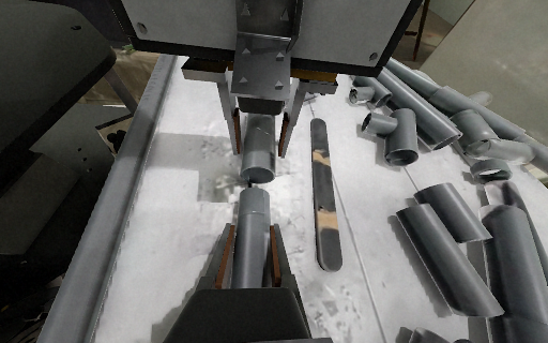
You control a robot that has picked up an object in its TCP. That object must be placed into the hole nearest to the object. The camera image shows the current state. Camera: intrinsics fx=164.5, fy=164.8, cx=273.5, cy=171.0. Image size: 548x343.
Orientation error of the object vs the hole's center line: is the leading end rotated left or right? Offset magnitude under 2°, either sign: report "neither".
neither

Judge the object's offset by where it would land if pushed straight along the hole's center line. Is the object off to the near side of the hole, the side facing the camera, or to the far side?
far

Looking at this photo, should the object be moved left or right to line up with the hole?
It should be moved right.

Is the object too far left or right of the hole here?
left

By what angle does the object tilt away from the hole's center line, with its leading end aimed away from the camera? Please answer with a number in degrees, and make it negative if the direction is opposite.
9

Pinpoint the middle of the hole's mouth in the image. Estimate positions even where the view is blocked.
[257, 175]

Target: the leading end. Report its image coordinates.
[254, 195]

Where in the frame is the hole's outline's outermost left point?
[241, 174]

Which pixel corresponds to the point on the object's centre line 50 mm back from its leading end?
[251, 257]

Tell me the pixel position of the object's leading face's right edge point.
[269, 196]

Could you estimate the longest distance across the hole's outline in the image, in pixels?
32 px

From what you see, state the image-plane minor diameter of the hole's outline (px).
16 px

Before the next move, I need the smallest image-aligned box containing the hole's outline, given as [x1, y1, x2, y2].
[242, 167, 273, 182]

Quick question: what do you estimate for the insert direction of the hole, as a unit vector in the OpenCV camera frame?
[0.01, -0.86, 0.51]

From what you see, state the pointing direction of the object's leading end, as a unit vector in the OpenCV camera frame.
[-0.03, -0.77, 0.64]

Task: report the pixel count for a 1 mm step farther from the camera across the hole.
0.5

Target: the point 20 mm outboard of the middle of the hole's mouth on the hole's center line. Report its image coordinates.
[256, 195]

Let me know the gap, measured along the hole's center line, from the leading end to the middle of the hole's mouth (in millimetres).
18.1 mm

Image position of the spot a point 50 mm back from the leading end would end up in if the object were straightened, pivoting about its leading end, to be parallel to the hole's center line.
[250, 259]

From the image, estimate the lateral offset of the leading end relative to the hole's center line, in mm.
5.4 mm
